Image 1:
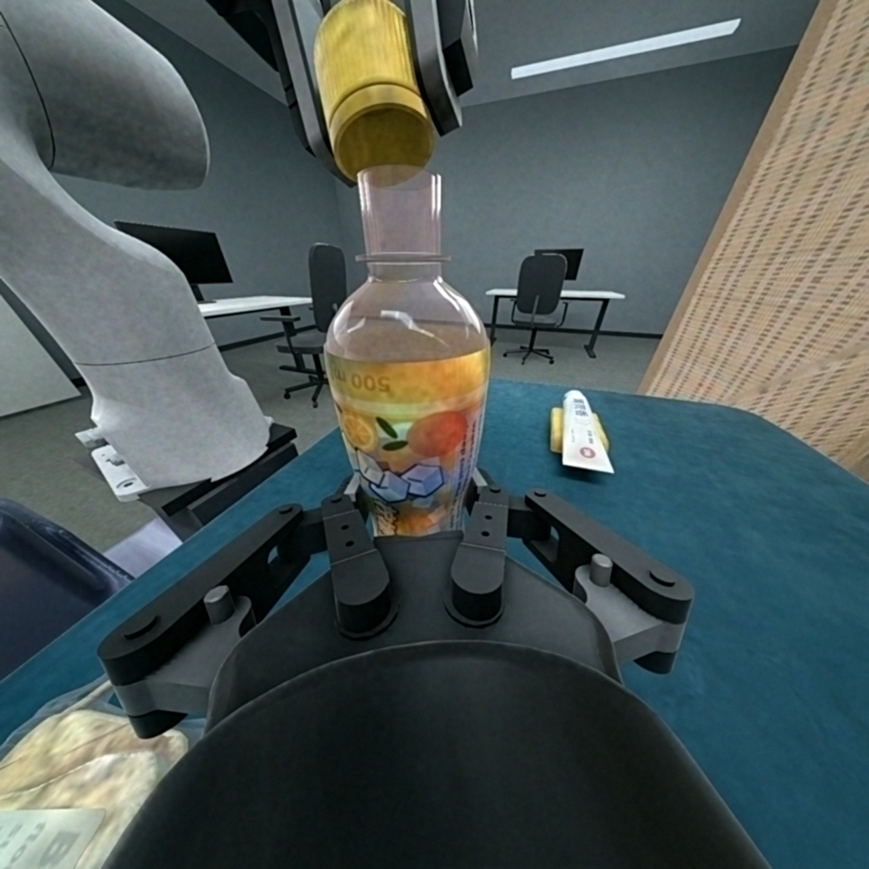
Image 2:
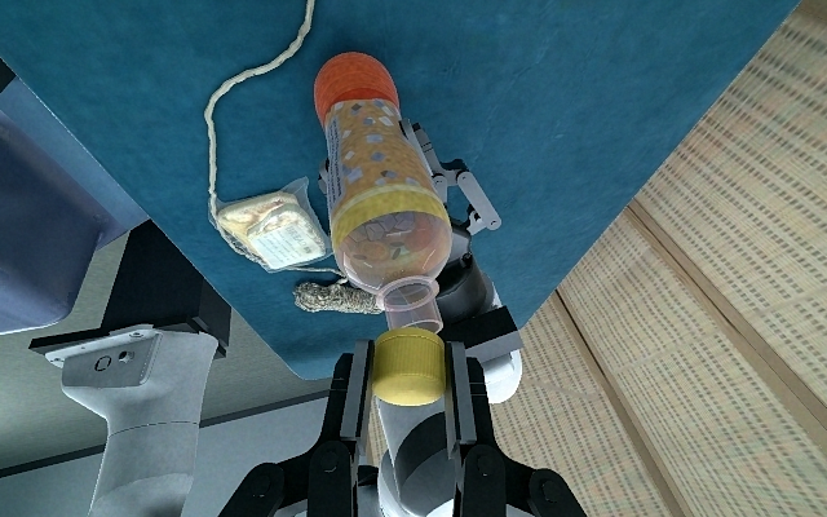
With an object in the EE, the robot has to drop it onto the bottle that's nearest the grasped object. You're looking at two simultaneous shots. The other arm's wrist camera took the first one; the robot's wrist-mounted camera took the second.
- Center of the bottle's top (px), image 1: (399, 179)
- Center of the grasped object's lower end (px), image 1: (385, 152)
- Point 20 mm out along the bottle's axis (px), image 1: (394, 73)
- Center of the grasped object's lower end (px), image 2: (409, 346)
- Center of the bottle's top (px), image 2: (417, 332)
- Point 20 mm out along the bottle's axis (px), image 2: (429, 375)
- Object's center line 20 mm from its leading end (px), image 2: (408, 391)
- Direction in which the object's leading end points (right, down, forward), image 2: [0.02, -0.69, 0.72]
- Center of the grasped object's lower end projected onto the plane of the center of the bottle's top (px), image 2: (406, 332)
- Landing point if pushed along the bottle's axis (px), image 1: (387, 183)
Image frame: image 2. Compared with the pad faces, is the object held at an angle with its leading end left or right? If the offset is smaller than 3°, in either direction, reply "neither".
neither
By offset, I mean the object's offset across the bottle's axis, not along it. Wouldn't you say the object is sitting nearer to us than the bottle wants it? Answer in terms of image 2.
Yes
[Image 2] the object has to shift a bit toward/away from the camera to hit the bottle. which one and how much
away, 3.3 mm
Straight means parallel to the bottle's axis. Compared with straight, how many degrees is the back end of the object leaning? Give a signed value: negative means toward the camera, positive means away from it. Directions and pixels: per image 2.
-14°
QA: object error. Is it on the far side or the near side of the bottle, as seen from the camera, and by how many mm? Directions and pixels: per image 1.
Far side, 4.7 mm
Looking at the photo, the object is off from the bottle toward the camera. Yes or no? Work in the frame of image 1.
No
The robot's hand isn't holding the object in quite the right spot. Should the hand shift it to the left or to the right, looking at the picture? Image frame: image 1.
It should shift it to the right.
